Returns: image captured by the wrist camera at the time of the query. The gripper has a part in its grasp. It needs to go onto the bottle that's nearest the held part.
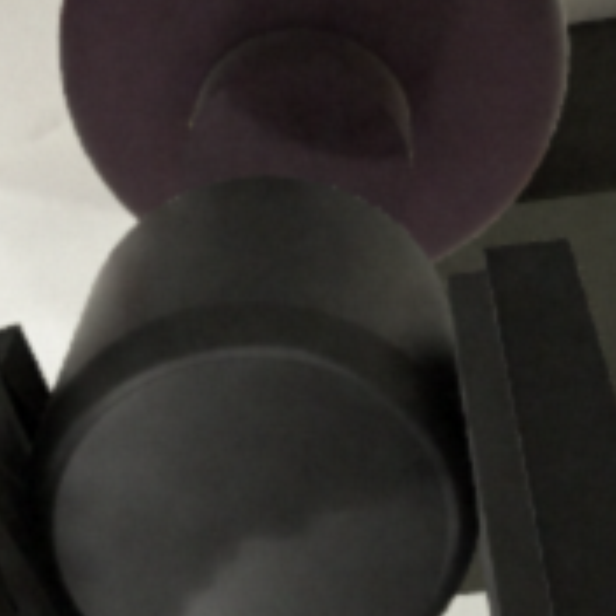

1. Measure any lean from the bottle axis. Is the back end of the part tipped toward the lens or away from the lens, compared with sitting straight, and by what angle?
Toward the lens, 5°
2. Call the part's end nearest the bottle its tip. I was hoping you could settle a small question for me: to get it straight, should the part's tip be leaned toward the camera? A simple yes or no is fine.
Yes
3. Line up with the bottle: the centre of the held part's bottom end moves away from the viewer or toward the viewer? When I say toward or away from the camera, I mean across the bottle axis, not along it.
toward
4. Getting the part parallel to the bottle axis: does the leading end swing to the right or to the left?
right
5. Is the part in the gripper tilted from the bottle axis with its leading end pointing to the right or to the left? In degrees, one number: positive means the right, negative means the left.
-2
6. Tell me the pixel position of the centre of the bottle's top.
[295, 174]
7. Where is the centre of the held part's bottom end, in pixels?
[268, 344]
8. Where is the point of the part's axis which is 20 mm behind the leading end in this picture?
[254, 499]
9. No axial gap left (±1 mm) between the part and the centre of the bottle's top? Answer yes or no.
no
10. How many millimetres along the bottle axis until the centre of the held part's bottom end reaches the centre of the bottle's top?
25 mm
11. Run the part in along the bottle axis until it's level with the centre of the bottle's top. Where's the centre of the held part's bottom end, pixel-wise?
[290, 198]
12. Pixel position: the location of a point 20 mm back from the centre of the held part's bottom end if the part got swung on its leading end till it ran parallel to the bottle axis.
[243, 517]
